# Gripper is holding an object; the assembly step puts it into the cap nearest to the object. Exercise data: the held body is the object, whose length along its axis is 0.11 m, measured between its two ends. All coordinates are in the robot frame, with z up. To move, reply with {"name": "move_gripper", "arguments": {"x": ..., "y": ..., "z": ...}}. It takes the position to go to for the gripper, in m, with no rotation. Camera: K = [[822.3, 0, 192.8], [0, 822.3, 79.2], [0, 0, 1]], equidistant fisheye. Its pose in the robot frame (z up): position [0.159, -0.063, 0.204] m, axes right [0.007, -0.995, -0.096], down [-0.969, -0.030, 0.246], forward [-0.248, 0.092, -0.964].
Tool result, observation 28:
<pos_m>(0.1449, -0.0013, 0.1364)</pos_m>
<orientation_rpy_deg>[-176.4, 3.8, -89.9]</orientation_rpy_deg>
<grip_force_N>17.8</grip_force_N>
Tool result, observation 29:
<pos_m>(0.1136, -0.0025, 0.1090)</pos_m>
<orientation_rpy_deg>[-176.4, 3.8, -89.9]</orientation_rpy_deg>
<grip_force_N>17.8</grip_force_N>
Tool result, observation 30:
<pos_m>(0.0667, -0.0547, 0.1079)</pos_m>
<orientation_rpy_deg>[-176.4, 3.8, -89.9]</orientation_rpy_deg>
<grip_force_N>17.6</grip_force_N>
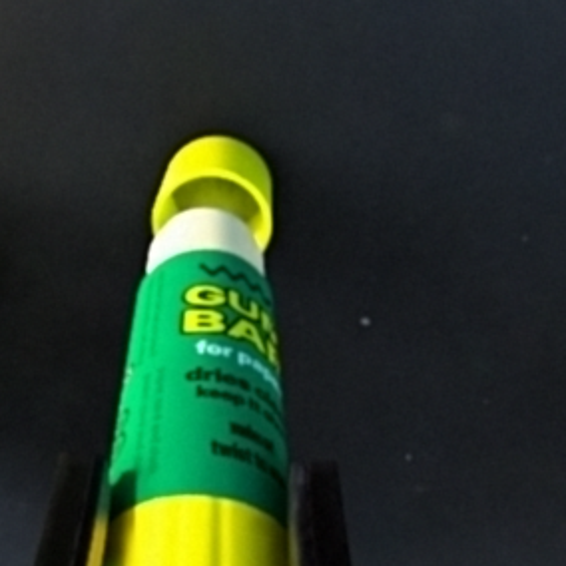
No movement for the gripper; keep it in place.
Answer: {"name": "move_gripper", "arguments": {"x": 0.0667, "y": -0.0547, "z": 0.1079}}
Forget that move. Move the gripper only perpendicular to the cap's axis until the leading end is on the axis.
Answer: {"name": "move_gripper", "arguments": {"x": 0.0683, "y": -0.0549, "z": 0.1079}}
